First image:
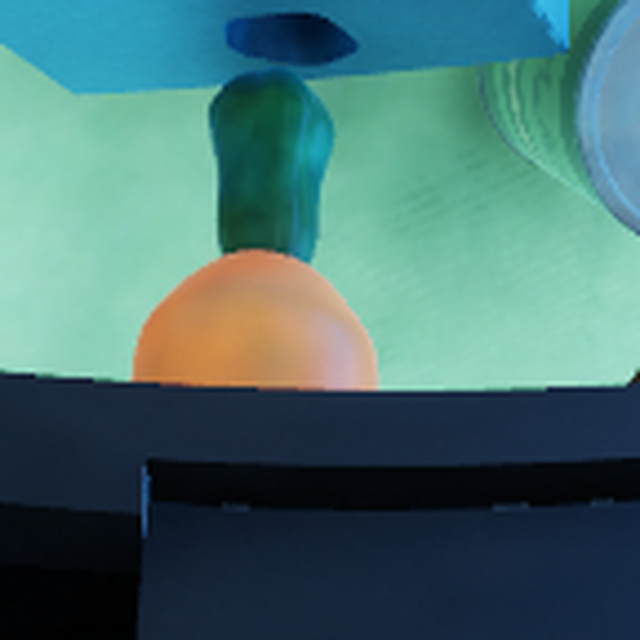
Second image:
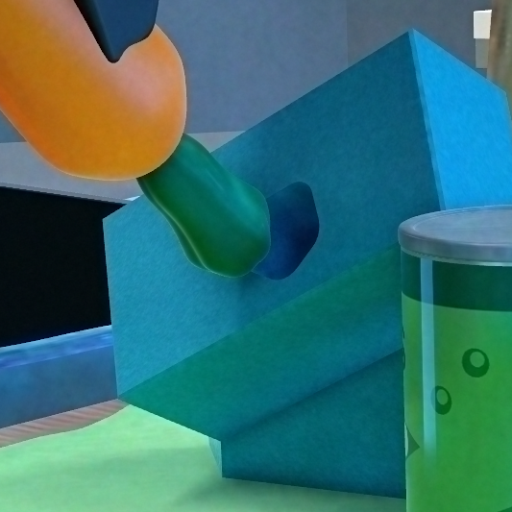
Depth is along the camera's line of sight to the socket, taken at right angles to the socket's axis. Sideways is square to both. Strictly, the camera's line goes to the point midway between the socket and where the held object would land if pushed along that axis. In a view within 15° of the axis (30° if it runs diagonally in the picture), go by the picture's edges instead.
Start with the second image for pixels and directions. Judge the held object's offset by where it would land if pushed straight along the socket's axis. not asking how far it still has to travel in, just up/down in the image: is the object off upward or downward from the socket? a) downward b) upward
a
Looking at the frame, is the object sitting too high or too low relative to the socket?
Too low
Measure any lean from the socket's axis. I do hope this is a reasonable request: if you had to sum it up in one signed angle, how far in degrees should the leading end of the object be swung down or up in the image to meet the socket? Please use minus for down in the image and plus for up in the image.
+17°
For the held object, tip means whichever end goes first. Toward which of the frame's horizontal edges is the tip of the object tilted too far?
Toward the bottom edge
